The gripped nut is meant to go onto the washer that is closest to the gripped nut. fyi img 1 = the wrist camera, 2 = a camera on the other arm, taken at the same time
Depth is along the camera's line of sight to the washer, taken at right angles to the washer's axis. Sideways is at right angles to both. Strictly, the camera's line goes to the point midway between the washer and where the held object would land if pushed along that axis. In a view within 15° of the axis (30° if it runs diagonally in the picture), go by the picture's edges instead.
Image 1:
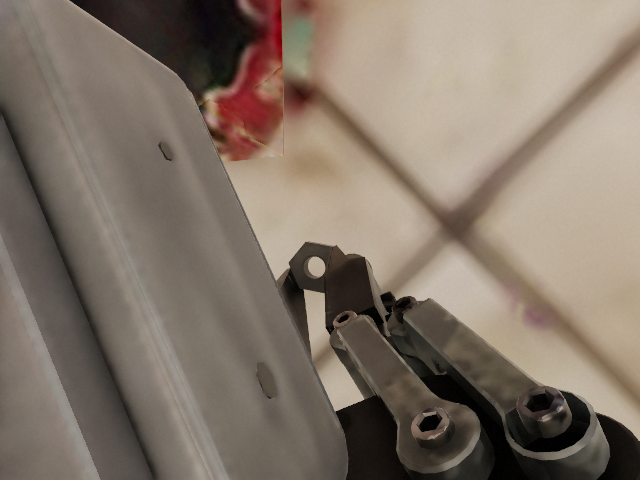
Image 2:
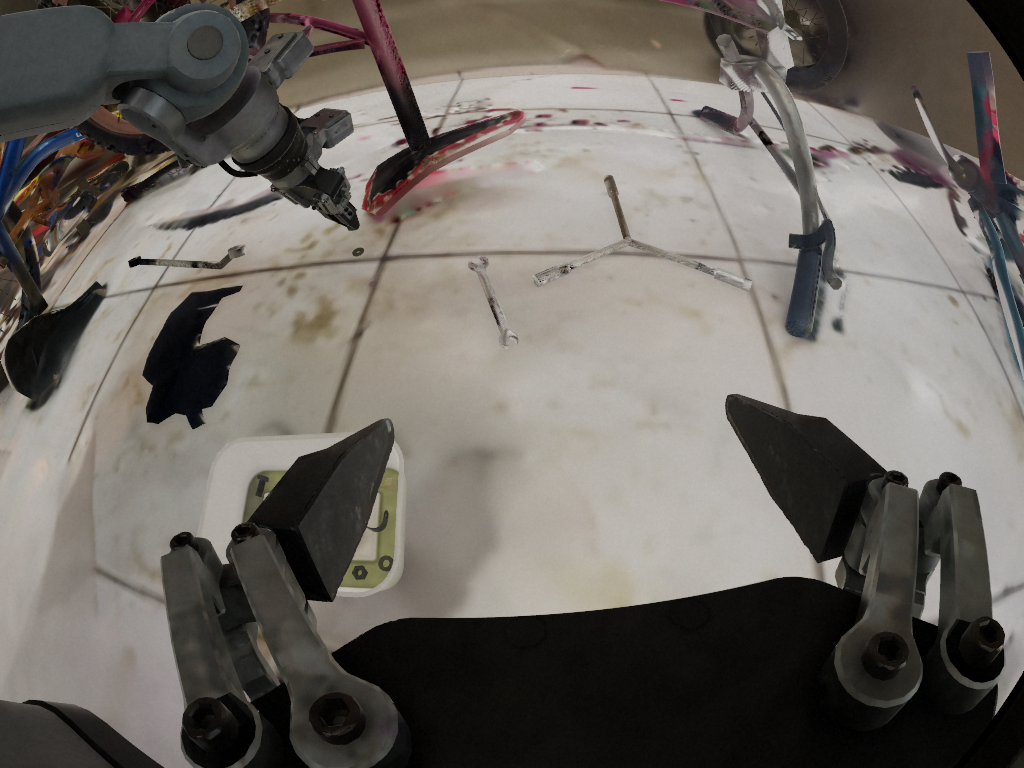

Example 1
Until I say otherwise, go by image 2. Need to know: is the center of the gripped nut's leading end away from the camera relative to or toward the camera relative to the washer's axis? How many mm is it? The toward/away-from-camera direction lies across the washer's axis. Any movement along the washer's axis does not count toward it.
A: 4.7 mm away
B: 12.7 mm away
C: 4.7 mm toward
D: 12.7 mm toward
A

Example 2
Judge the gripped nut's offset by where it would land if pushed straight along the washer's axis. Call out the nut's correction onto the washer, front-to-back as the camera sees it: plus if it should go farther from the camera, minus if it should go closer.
-4.7 mm

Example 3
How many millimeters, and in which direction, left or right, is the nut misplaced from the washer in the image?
6.0 mm, right

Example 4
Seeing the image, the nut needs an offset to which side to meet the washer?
The left

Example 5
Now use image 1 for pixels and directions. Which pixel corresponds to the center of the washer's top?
(351, 274)

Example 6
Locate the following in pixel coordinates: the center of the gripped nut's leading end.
(318, 265)

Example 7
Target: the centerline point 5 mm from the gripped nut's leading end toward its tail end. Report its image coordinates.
(315, 267)

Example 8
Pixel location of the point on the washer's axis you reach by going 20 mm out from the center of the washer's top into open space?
(339, 281)

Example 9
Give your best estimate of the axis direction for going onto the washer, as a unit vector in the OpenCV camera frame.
[0.28, -0.06, 0.96]

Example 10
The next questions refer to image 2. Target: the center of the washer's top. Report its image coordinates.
(357, 251)

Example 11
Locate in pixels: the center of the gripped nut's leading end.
(353, 227)

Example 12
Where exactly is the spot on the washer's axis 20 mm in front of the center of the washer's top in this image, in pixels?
(353, 239)

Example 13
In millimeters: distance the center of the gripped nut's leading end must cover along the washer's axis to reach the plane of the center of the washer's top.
34.0 mm

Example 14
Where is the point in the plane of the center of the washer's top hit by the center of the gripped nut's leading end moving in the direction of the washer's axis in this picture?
(361, 247)

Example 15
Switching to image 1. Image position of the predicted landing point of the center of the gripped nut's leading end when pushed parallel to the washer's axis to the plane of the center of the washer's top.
(343, 256)

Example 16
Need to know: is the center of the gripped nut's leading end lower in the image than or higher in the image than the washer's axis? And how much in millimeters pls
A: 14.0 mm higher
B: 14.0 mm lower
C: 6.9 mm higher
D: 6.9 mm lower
C
